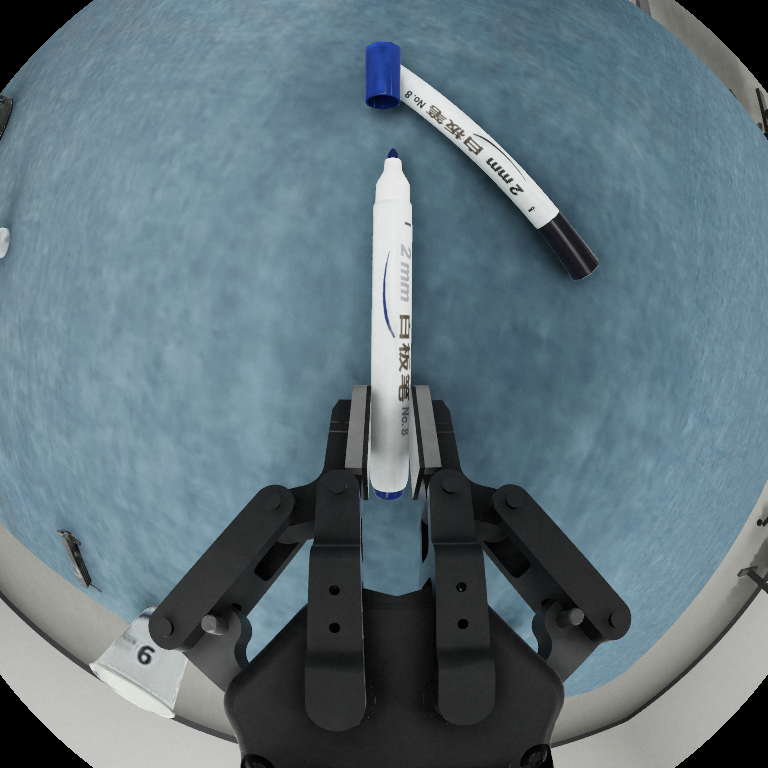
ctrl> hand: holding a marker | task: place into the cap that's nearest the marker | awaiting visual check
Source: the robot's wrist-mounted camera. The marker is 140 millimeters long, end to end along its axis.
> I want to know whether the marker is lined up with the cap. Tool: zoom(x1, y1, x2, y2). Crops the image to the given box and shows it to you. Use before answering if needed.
zoom(300, 70, 470, 240)
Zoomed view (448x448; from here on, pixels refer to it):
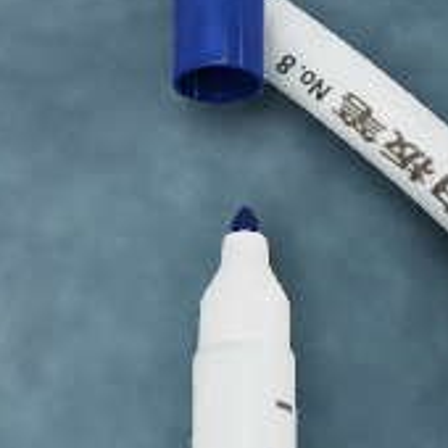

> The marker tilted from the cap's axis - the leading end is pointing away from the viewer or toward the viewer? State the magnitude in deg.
away, 10°

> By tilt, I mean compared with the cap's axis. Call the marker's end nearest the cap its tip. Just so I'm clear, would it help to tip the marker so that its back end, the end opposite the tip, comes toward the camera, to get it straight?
No

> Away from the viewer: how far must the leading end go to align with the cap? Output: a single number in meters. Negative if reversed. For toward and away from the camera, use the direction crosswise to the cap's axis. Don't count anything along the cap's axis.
0.002

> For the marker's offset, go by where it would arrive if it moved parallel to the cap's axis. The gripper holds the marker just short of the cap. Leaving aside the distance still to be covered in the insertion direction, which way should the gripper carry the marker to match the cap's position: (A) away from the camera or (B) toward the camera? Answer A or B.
A

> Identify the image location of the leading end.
(245, 208)

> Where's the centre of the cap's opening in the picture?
(218, 84)

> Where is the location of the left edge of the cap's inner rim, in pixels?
(176, 85)

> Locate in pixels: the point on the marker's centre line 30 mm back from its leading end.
(244, 383)

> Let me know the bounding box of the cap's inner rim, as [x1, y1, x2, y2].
[176, 66, 259, 101]

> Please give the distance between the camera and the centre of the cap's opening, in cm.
15.5 cm

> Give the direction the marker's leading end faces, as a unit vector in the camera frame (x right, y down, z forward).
[0.01, -0.99, -0.16]

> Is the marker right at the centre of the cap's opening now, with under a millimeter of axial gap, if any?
no

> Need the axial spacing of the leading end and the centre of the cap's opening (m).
0.024 m

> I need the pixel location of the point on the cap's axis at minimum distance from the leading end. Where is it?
(217, 213)

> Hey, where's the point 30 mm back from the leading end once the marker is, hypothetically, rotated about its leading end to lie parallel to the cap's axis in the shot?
(244, 391)

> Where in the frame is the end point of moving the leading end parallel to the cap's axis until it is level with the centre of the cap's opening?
(245, 78)

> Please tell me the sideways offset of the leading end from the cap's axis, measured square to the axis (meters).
0.005 m
